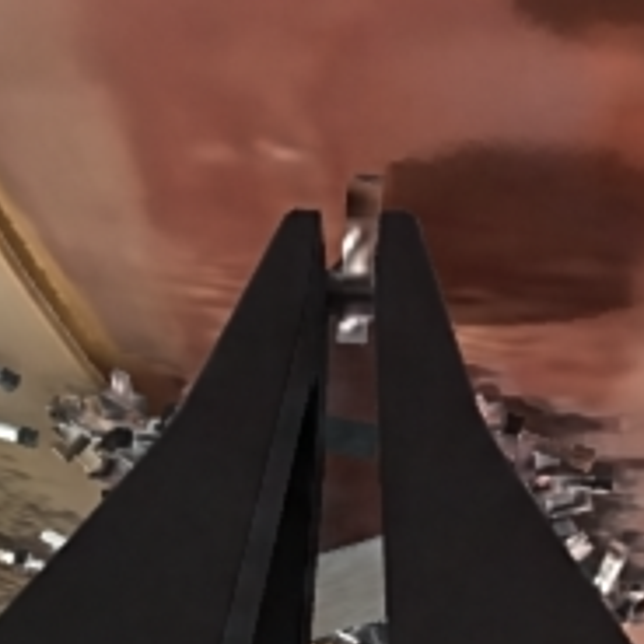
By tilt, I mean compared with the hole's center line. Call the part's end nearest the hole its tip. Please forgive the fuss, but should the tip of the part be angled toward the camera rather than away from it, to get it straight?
No
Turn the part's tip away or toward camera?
away
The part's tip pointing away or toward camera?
toward
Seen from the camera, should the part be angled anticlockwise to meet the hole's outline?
No
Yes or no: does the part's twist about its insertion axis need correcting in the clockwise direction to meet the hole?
Yes
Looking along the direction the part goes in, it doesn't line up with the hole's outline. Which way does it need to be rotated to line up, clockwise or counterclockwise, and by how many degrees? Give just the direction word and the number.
clockwise 6
